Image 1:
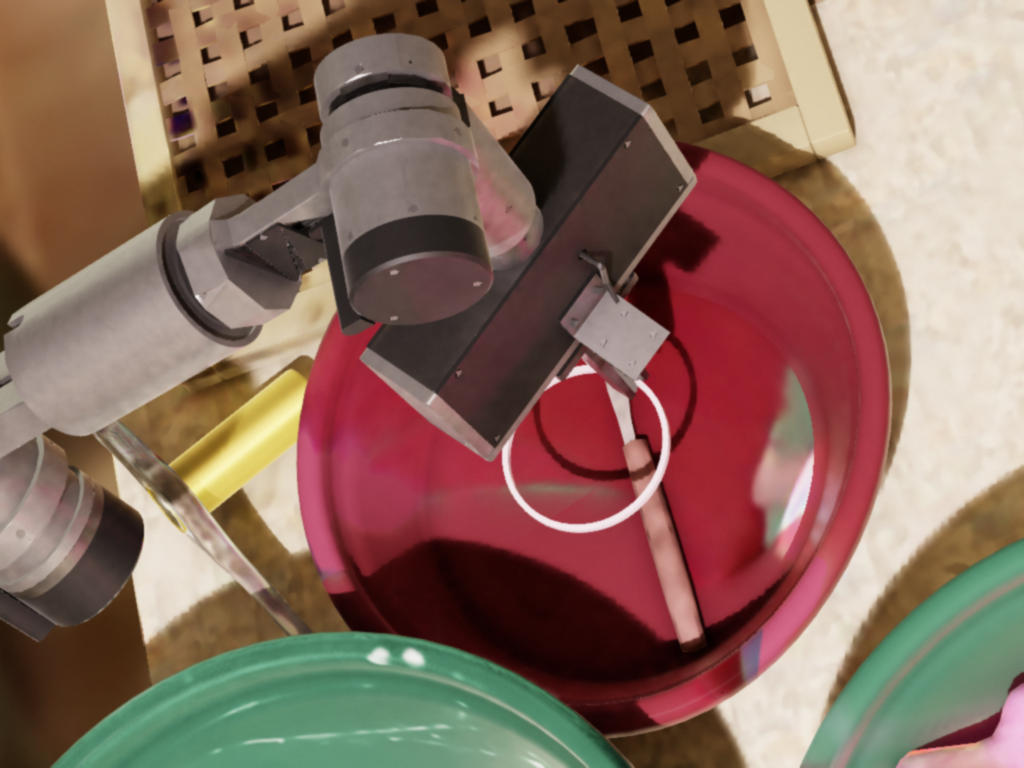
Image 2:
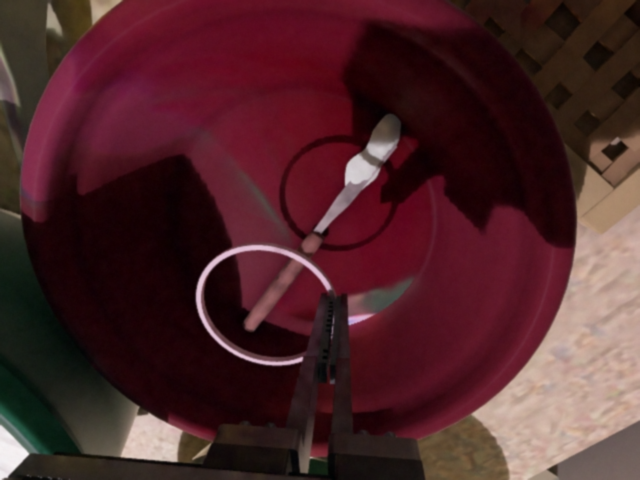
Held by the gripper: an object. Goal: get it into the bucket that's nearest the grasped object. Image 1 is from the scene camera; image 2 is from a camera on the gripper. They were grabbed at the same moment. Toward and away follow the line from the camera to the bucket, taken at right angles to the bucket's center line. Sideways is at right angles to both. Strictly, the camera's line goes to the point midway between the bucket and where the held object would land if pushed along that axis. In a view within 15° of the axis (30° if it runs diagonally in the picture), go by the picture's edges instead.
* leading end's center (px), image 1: [586, 449]
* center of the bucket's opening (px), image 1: [581, 425]
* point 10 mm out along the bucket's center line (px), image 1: [575, 419]
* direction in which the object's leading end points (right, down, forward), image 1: [0.33, 0.34, 0.88]
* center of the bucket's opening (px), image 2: [280, 287]
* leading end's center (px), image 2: [267, 306]
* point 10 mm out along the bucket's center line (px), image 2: [277, 296]
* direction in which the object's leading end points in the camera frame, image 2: [0.10, -0.40, 0.91]
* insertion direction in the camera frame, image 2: [0.08, -0.41, 0.91]
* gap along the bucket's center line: 4 mm
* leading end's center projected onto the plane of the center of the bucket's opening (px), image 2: [269, 303]
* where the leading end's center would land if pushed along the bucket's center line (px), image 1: [588, 451]
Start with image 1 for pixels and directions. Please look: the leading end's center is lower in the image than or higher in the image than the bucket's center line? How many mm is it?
lower, 14 mm
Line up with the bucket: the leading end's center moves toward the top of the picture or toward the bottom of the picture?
up
